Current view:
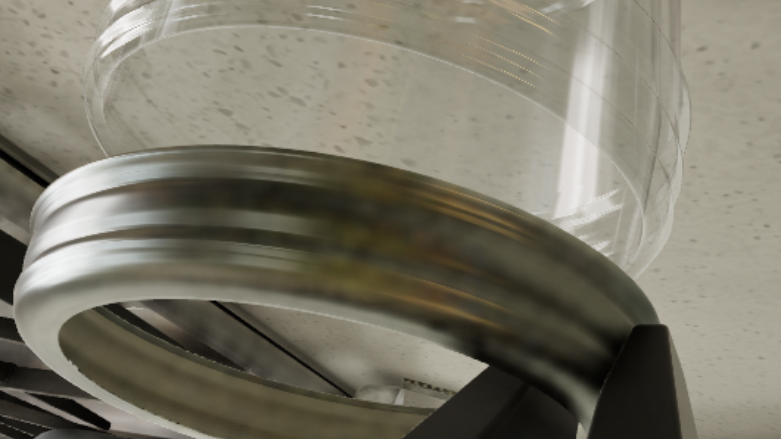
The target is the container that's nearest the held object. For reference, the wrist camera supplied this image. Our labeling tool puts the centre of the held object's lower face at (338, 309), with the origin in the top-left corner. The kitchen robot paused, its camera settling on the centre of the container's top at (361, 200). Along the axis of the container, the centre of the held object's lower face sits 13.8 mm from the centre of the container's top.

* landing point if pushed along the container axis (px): (362, 225)
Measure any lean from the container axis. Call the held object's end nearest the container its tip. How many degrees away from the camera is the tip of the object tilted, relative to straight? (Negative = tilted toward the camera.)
3°
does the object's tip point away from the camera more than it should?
yes
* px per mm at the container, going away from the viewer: 3.0
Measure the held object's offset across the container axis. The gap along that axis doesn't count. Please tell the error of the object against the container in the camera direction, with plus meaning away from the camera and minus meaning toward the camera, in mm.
+8.1 mm
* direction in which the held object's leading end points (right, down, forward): [0.21, -0.92, 0.35]
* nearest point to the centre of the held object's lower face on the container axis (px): (335, 289)
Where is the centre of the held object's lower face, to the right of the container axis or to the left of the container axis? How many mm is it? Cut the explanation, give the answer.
1.1 mm right
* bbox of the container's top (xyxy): [83, 16, 661, 317]
